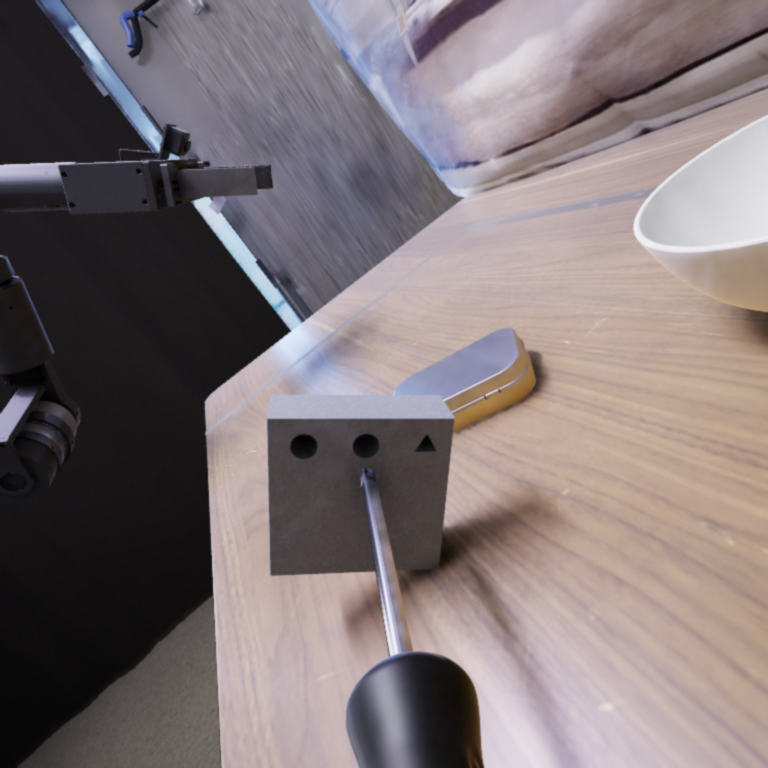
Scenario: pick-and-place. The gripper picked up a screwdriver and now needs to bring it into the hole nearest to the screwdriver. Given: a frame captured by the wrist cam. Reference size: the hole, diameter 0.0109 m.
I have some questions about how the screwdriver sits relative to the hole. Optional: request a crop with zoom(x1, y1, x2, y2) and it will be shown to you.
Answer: zoom(310, 400, 410, 500)
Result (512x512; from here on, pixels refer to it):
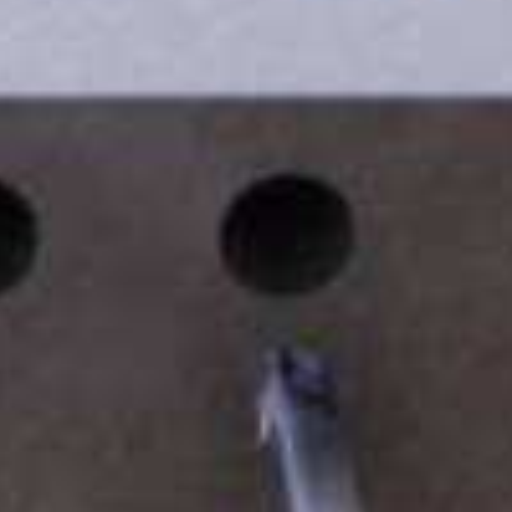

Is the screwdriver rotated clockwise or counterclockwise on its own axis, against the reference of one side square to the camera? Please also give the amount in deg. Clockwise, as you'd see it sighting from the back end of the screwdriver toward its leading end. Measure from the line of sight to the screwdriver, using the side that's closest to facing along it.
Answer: 23° clockwise

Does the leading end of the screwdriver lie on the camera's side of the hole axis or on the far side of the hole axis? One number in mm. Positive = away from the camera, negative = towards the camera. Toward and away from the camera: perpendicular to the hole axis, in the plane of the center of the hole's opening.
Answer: 7.7

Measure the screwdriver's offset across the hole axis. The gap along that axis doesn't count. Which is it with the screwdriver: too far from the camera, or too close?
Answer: Too far from the camera, 7.7 mm.

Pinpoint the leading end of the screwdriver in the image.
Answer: (287, 354)

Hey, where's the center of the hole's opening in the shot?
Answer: (286, 236)

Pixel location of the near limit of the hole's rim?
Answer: (274, 175)

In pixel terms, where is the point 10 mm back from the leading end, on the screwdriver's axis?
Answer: (298, 417)

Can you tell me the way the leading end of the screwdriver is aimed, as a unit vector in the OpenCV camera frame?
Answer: [-0.12, -0.33, 0.94]

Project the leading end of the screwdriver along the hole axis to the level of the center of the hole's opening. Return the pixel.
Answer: (281, 324)

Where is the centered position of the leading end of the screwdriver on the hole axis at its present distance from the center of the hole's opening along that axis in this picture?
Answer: (292, 264)
